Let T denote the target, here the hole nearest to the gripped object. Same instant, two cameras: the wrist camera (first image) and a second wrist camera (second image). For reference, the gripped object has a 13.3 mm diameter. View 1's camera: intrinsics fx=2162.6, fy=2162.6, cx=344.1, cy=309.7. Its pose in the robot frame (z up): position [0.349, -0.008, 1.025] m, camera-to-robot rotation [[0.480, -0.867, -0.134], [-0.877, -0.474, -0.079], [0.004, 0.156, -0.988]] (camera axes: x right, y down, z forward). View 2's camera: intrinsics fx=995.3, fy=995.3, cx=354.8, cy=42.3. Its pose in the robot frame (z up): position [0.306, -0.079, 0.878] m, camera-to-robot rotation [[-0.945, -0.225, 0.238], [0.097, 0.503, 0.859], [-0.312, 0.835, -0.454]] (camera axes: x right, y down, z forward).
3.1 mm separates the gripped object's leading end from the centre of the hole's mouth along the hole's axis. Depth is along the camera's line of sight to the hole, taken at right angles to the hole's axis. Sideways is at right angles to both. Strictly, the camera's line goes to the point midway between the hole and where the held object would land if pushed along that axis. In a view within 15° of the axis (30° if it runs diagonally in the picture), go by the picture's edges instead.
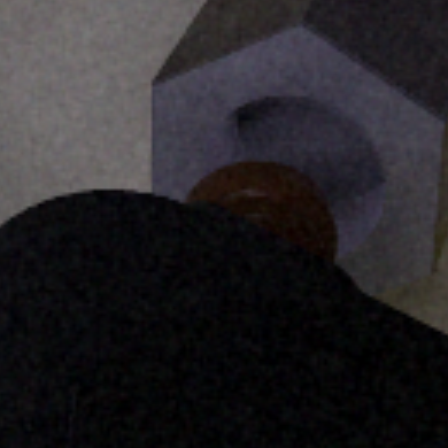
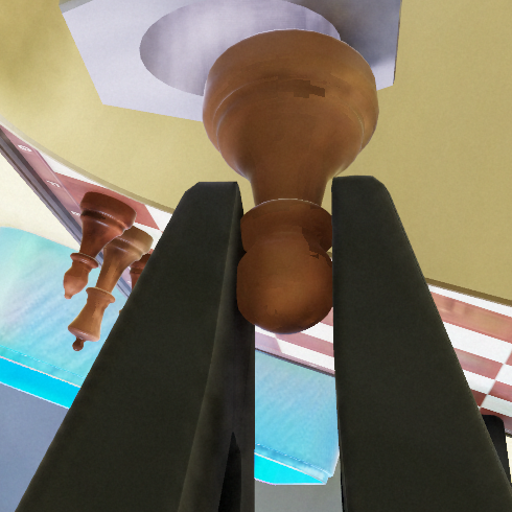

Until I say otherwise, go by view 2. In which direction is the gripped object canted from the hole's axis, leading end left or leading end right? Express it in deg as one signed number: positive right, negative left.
2.8
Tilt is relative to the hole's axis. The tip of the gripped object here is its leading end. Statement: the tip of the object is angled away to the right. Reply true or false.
true
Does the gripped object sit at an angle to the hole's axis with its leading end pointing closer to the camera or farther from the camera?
Farther
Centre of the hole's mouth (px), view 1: (293, 181)
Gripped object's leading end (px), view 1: (256, 225)
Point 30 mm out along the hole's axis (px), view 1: (207, 362)
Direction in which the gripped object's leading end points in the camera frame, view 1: [-0.05, -0.58, 0.81]
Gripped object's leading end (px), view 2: (291, 88)
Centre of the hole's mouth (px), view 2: (241, 52)
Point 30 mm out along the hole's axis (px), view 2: (252, 467)
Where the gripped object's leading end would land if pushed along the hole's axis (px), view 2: (289, 53)
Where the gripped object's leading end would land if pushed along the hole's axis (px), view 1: (264, 208)
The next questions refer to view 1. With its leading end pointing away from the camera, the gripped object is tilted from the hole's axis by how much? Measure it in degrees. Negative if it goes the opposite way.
-0.3
